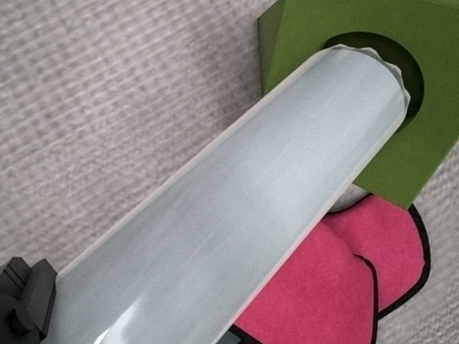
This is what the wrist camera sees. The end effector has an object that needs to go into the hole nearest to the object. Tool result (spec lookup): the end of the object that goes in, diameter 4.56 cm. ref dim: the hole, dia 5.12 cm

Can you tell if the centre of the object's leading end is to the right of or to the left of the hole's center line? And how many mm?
0.8 mm right

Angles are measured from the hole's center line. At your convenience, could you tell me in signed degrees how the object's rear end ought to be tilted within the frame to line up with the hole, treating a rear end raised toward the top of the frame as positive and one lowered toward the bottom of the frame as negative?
+11°

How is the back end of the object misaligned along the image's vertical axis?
Tilted down

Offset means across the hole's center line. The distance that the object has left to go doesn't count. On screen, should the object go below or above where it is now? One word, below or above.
below
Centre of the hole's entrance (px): (354, 90)
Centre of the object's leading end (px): (351, 92)
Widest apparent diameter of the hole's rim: 125 px
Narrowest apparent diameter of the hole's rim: 109 px
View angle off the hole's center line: 29 deg
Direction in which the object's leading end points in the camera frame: [0.72, -0.59, 0.37]
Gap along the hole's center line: 7.4 mm
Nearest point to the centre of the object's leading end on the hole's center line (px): (347, 96)
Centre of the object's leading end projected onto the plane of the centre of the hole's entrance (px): (358, 85)
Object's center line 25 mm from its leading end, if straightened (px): (325, 116)
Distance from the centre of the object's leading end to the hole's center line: 2.8 mm
